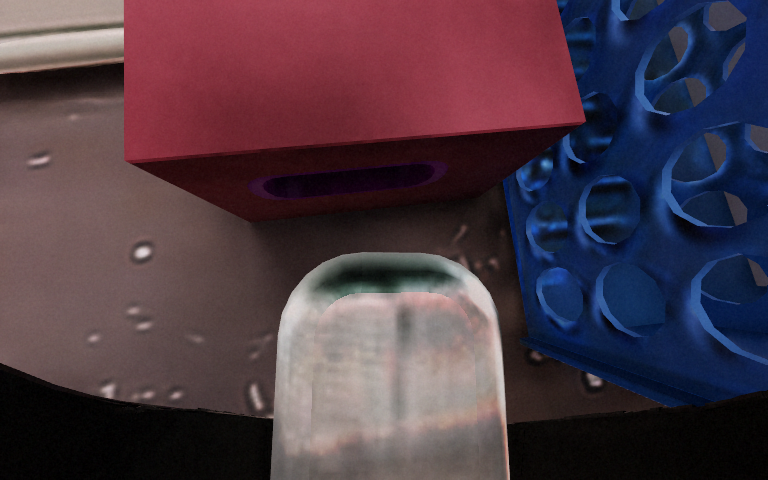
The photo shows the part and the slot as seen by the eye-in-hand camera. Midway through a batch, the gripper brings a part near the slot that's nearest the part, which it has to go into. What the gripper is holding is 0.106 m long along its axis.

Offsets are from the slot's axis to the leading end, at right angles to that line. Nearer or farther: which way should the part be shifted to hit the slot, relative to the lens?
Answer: Farther
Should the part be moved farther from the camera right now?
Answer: Yes
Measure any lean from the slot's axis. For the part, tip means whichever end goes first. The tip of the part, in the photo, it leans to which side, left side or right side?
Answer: right
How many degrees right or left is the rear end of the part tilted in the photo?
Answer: 8° left.
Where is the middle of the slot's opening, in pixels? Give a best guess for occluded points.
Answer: [351, 182]
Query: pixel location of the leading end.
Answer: [391, 253]
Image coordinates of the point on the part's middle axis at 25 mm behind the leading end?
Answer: [391, 341]
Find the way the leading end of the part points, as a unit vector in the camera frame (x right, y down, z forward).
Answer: [0.00, -0.99, 0.13]
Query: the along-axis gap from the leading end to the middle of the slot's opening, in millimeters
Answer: 29.1 mm
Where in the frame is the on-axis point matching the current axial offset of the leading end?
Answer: [361, 260]
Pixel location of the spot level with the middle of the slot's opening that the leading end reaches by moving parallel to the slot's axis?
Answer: [378, 160]
